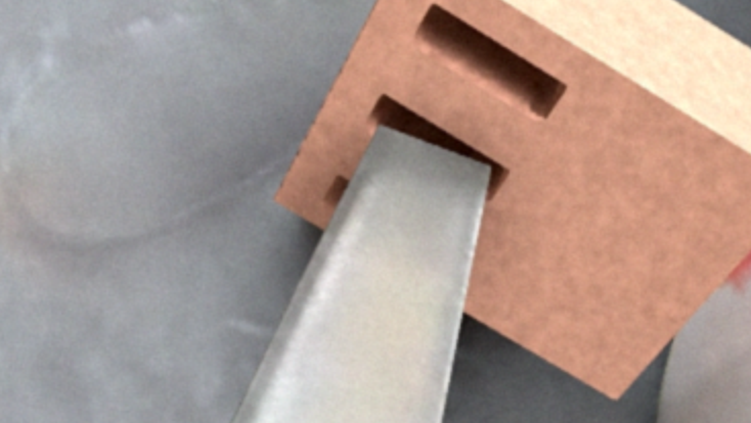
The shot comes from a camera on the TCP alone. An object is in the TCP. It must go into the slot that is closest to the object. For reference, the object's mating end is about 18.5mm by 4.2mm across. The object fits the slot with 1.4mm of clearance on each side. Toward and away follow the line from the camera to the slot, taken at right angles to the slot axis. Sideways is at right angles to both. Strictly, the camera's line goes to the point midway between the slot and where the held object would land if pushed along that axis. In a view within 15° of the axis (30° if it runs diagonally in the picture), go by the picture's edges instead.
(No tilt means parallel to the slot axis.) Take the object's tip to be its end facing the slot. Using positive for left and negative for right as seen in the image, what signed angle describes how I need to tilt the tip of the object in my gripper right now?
-4.1°
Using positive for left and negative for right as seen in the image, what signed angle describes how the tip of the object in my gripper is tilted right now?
4.1°
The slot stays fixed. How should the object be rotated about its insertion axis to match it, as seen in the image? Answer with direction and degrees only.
clockwise 9.5 degrees
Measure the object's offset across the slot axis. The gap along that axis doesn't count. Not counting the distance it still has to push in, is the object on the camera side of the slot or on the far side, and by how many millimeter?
On the camera side, 2.8 mm.
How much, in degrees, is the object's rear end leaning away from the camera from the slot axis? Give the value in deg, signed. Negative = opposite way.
+1.4
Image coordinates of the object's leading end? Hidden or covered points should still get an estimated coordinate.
(431, 156)
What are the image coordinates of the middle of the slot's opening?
(435, 150)
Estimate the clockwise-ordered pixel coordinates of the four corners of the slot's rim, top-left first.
(381, 92), (511, 170), (487, 205), (361, 130)
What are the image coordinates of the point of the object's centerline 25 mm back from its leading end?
(395, 261)
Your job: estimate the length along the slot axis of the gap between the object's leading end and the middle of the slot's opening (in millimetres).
6.8
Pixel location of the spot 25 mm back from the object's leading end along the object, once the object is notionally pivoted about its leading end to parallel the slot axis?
(384, 251)
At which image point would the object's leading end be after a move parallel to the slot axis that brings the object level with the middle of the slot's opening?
(442, 134)
